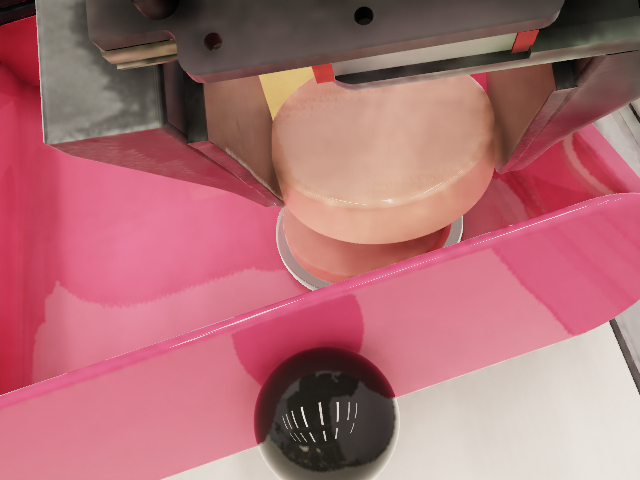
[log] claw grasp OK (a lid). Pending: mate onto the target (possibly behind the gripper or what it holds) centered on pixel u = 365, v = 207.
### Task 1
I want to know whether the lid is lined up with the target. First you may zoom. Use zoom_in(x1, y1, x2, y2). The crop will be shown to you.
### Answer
zoom_in(220, 20, 560, 360)
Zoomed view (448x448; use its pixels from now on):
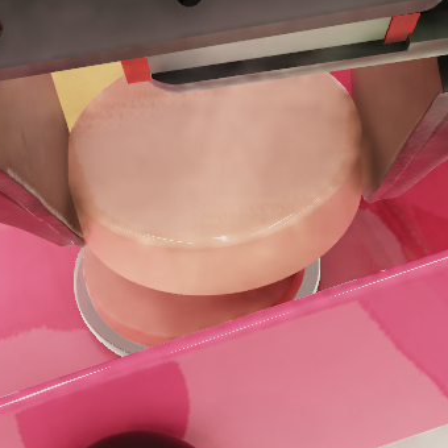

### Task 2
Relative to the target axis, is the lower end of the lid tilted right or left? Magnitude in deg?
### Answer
0°

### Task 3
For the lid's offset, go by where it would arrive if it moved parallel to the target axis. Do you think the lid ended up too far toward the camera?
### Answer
Yes

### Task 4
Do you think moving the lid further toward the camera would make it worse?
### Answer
Yes
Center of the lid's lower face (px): (215, 185)
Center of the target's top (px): (191, 247)
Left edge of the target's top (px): (81, 264)
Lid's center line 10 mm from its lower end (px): (210, 147)
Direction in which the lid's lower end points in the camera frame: [0.17, 0.64, 0.75]
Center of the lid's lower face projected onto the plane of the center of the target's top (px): (226, 259)
